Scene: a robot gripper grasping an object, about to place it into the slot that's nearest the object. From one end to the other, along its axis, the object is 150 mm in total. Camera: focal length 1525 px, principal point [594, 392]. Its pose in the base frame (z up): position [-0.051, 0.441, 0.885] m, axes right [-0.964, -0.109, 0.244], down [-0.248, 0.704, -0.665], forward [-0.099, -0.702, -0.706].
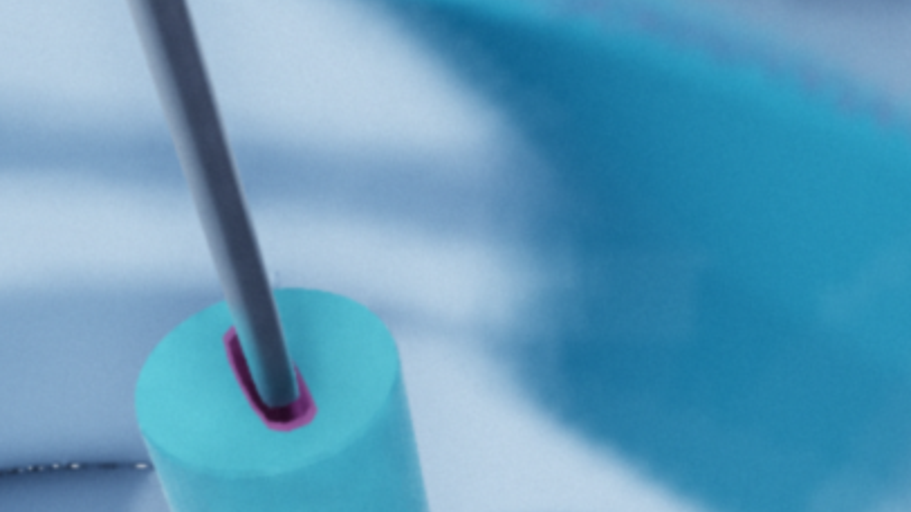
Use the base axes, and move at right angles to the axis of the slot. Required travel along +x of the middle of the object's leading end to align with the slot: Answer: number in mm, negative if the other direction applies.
1
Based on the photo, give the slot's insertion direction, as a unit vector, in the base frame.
[-0.29, 0.00, -0.96]
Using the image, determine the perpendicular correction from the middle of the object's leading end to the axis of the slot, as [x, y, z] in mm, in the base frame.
[1.4, -2.3, -0.4]
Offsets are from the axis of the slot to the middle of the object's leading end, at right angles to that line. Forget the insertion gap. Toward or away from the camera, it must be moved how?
Away from the camera
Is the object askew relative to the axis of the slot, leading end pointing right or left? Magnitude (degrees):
1.3° right
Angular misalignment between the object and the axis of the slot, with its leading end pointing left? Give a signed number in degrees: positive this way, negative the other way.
-1.3
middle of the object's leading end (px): [276, 389]
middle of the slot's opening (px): [266, 373]
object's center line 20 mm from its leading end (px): [209, 177]
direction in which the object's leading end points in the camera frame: [0.07, 0.71, 0.70]
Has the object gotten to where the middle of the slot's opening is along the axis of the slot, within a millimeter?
yes
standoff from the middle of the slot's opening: 1 mm
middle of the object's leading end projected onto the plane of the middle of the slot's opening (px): [277, 395]
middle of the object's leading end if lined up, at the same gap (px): [265, 367]
